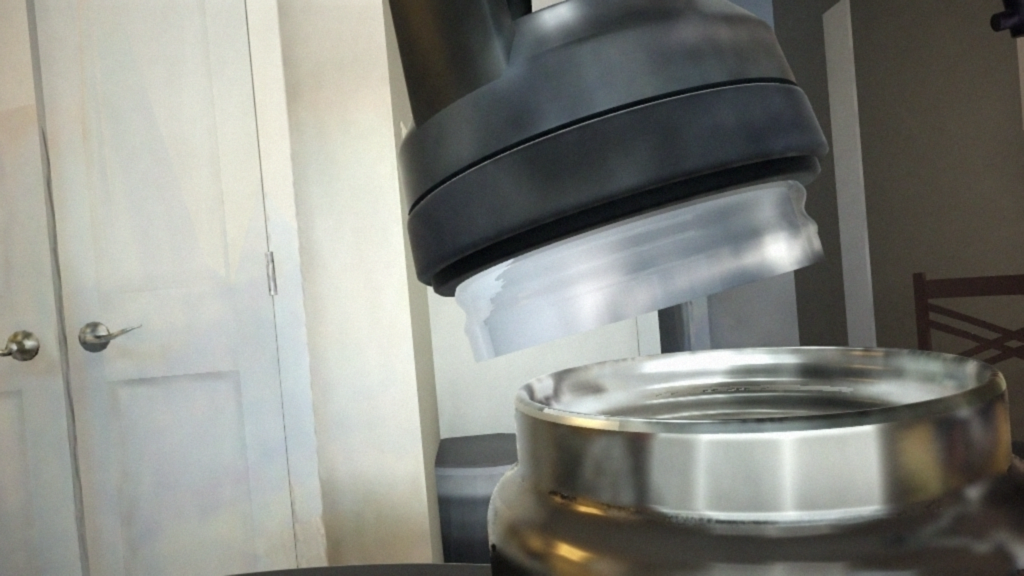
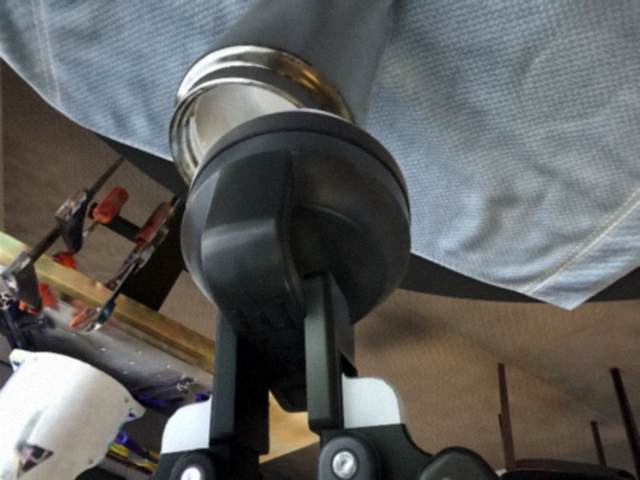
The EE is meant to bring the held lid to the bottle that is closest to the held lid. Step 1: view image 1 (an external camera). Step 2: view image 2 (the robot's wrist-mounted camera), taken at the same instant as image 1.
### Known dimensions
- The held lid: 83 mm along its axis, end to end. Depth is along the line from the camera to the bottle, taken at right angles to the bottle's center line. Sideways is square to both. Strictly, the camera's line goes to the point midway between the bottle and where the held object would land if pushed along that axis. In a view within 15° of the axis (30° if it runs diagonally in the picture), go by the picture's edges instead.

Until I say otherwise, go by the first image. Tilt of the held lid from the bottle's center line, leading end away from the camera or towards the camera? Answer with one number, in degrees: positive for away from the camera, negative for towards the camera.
-3

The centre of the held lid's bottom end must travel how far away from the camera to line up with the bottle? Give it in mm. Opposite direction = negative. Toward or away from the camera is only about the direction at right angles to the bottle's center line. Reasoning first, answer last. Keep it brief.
The first image: leading end at [644, 314], bottle at [737, 374]
The second image: leading end at [302, 190], bottle at [251, 164]
Let g be the gap along the axis, d the offset away from the first image's camera, and s the offset to the right in the first image
s ≈ -15.1 mm
In the first image it looks 12.2 mm out along the axis: 0.99 g + 0.15 d + 0.01 s = 12.2
In the second image it looks 22.2 mm across the axis (right is positive): 0.97 d - 0.24 s = 22.2
Solving: g = 9.6 mm, d = 19.2 mm
So: -19.2

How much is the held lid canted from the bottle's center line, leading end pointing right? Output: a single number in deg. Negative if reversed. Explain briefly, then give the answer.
Leading end at [644, 314]
50 mm back along its center line: [568, 70]
If it were straight, that would be at [623, 52]
The difference has a component of 56.9 px left
At about 5.21 px/mm, that's 56.9 / 5.21 = 10.9 mm
Its rear end leans asin(10.9 / 50) = 13° that way, so its leading end points right
So: 13

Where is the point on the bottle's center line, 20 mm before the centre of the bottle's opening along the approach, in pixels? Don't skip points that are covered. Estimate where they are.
[727, 252]

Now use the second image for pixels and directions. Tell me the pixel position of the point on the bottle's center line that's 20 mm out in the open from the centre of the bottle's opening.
[235, 193]

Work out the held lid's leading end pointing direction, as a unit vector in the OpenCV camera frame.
[0.02, -0.60, 0.80]

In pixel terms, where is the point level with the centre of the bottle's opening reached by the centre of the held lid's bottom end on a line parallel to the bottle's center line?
[308, 176]

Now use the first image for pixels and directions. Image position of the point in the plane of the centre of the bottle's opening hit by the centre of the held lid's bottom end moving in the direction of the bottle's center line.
[648, 364]

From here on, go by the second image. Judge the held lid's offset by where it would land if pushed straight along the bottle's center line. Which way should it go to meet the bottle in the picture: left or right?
Left
